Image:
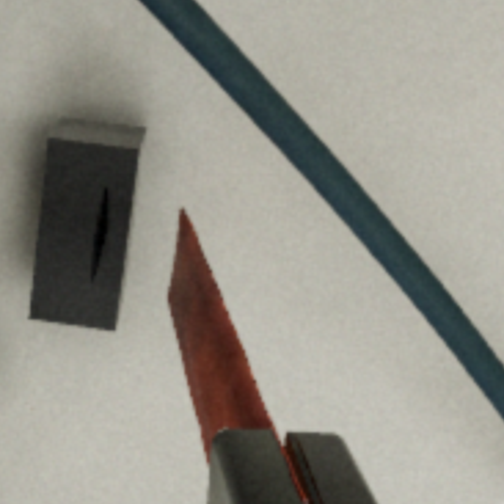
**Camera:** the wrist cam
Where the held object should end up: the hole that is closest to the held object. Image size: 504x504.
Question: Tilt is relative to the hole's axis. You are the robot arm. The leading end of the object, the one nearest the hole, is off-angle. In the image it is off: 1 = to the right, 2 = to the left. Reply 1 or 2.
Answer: 2

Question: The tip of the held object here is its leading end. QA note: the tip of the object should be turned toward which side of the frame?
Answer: Right

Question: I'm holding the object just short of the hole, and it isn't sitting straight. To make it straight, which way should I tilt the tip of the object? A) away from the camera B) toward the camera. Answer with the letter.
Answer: B

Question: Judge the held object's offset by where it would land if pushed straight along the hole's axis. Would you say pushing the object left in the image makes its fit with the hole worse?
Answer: No

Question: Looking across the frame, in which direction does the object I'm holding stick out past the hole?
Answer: To the right.
